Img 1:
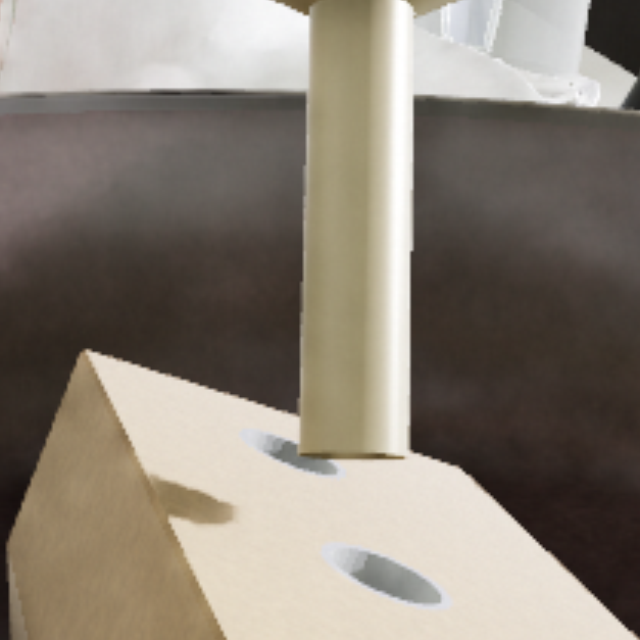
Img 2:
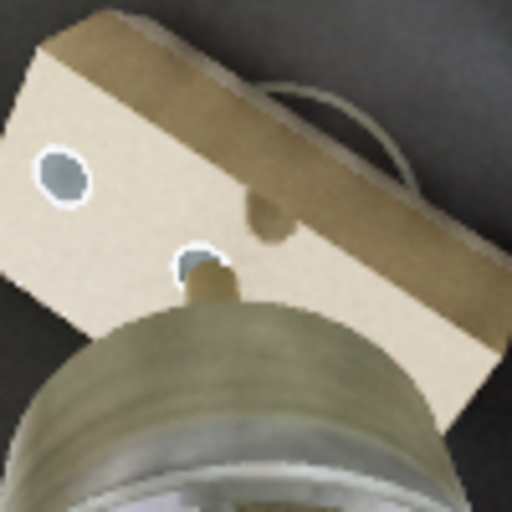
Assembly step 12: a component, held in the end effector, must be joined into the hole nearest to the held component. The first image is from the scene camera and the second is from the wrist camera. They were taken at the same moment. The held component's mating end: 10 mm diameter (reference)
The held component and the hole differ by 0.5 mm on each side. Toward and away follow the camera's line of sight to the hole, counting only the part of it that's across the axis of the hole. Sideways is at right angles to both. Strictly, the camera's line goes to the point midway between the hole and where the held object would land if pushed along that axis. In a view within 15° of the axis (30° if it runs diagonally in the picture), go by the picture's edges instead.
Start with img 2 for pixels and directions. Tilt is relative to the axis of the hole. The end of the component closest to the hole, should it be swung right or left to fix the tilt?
It should be swung right.
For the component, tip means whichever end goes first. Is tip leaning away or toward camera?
away
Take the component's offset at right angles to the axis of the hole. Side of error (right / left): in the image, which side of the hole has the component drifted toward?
Right
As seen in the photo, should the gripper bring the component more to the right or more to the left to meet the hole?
It should bring it more to the left.
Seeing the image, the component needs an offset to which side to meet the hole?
The left
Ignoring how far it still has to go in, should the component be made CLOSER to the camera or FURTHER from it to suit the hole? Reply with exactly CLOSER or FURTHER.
FURTHER
